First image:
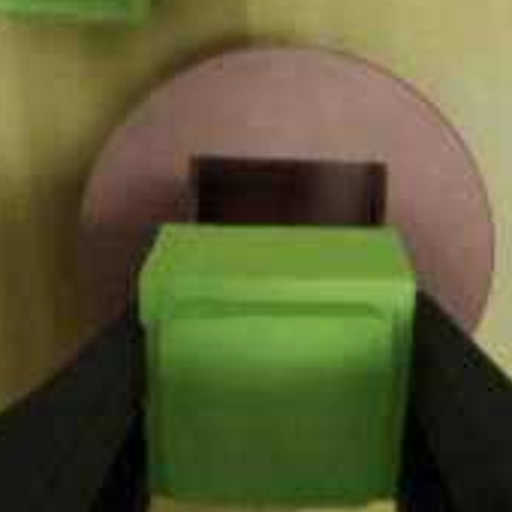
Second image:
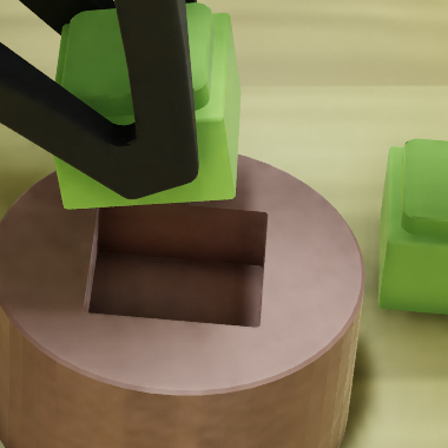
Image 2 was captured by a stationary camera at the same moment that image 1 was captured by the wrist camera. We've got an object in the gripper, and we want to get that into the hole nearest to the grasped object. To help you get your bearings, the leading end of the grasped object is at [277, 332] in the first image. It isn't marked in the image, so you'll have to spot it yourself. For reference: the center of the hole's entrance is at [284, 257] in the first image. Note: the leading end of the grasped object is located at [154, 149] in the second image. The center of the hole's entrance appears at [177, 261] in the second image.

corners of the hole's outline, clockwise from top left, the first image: [189, 155], [387, 162], [377, 353], [183, 345]
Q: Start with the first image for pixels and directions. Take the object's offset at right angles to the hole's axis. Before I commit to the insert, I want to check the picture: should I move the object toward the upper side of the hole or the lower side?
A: Move it toward the upper side in the picture.
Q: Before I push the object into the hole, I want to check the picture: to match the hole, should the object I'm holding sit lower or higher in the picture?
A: higher
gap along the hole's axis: 27 mm
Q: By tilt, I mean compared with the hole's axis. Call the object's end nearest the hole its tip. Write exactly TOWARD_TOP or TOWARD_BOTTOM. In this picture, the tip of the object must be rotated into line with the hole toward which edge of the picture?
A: TOWARD_BOTTOM
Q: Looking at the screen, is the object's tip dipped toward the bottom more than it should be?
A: No
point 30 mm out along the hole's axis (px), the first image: [279, 297]
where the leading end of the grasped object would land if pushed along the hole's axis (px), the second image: [147, 258]
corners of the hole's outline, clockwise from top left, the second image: [99, 198], [268, 212], [259, 327], [82, 312]
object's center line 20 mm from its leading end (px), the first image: [274, 403]
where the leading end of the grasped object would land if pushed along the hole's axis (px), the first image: [282, 289]
